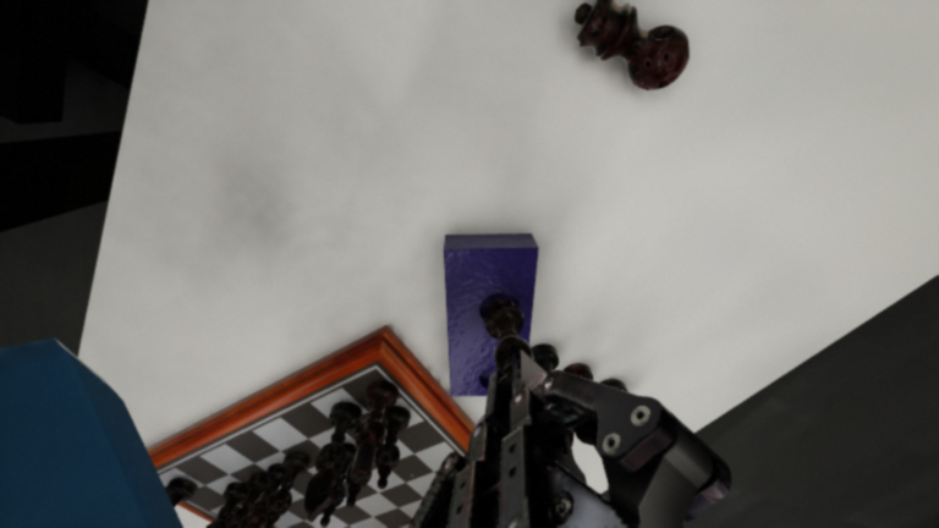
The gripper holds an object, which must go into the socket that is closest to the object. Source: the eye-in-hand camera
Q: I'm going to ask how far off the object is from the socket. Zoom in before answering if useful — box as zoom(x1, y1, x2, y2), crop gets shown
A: zoom(470, 250, 600, 380)
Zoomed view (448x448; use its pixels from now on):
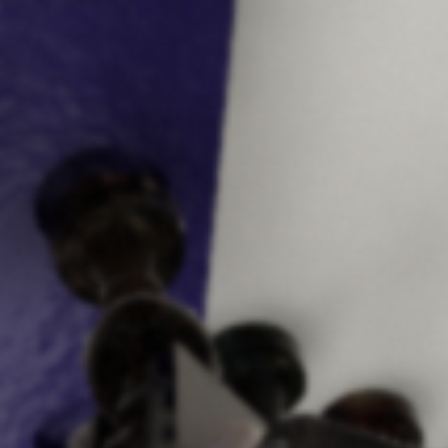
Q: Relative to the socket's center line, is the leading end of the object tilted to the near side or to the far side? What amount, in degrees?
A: 5° to the far side
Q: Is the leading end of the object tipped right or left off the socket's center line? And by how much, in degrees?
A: 2° left
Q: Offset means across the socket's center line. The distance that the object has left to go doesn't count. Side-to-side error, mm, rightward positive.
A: 2 mm
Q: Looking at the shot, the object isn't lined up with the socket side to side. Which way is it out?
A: Right
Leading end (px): (114, 229)
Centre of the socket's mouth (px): (102, 205)
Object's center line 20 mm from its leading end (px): (126, 281)
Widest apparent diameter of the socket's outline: 137 px
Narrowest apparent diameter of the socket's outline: 112 px
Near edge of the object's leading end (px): (103, 170)
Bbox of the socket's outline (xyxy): [34, 147, 170, 260]
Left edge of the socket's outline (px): (35, 216)
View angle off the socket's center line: 36°
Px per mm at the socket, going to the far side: 3.6
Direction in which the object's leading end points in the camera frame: [-0.03, -0.37, 0.93]
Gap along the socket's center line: 8 mm
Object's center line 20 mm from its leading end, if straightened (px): (124, 288)
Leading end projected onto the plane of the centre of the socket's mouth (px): (110, 207)
